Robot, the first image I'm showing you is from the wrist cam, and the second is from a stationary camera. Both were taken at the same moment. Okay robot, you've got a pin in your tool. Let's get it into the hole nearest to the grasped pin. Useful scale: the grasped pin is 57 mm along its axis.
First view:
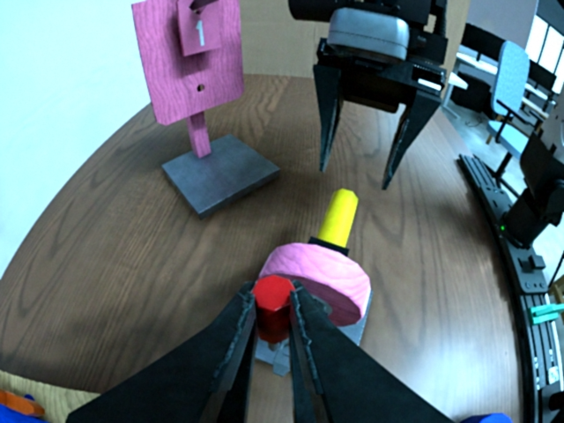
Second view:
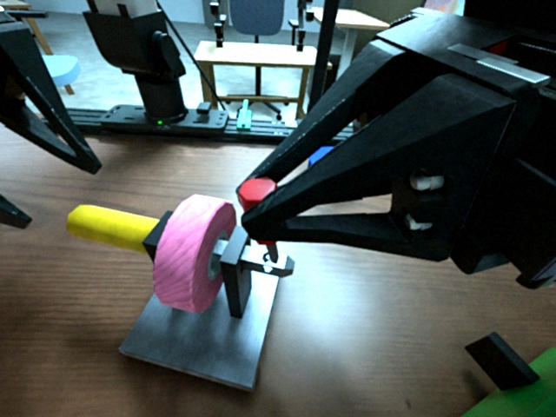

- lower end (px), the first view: (273, 349)
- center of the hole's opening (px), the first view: (289, 349)
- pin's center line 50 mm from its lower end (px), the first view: (273, 301)
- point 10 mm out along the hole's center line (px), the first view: (289, 345)
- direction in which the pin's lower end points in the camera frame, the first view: [-0.03, 0.79, 0.61]
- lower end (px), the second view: (275, 262)
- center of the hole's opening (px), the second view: (269, 257)
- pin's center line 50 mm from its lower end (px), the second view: (260, 200)
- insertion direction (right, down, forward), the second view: [-0.07, 0.71, 0.70]
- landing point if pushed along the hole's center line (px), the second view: (274, 269)
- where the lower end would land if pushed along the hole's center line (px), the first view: (273, 352)
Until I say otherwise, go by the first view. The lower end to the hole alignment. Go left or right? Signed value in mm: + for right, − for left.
8.7
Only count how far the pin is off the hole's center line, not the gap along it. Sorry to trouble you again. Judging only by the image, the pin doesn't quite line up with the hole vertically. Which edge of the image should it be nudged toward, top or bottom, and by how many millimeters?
Top, 1.9 mm
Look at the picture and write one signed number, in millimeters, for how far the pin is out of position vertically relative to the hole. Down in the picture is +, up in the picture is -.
+1.9 mm
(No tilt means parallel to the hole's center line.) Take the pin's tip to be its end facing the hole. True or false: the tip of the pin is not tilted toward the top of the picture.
True
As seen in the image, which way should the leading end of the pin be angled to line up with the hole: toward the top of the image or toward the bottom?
top
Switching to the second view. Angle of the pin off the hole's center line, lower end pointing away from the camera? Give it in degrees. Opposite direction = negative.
2
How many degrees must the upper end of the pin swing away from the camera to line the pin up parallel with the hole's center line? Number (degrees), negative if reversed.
2
